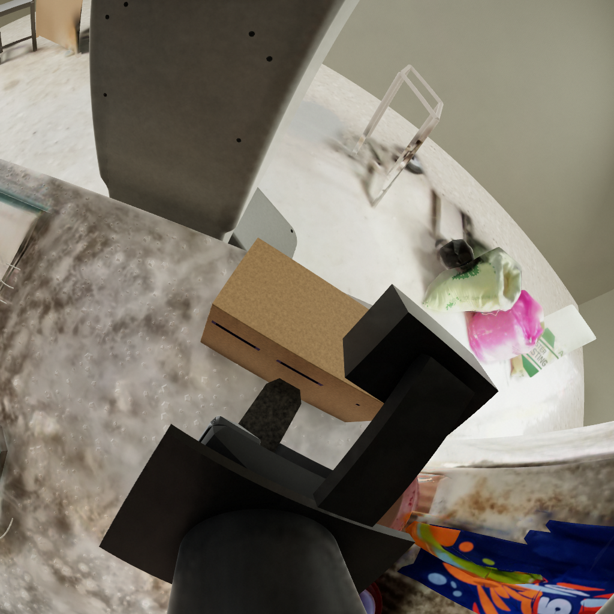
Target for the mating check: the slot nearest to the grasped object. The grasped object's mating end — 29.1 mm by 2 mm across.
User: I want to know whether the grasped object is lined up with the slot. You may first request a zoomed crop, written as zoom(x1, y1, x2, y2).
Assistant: zoom(200, 330, 350, 480)
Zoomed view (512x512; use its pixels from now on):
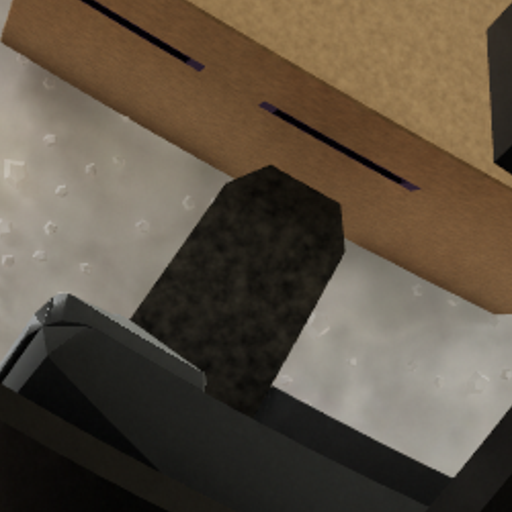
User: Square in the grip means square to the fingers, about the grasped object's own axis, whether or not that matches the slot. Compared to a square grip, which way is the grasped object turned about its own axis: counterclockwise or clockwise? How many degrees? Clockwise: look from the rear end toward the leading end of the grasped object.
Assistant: 22° counterclockwise
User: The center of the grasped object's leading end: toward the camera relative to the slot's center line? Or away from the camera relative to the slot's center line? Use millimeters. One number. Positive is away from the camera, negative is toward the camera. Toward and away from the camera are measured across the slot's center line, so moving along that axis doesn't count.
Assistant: -1
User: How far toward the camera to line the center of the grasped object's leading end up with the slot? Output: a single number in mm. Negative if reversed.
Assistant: -1
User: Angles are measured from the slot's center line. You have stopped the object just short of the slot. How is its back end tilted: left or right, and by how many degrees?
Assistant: Left, 6°
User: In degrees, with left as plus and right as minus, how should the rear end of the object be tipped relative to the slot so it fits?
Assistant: -6°
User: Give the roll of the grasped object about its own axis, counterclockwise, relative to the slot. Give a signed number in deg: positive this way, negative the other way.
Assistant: 20
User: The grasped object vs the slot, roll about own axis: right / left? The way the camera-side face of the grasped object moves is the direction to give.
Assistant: Left
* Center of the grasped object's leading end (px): (305, 185)
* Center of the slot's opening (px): (340, 148)
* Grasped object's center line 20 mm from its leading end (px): (253, 269)
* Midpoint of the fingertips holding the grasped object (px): (180, 379)
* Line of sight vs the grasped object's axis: 75°
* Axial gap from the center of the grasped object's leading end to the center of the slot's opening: 10 mm
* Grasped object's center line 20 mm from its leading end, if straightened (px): (263, 274)
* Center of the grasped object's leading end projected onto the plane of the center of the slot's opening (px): (326, 140)
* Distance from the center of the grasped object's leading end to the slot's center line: 3 mm
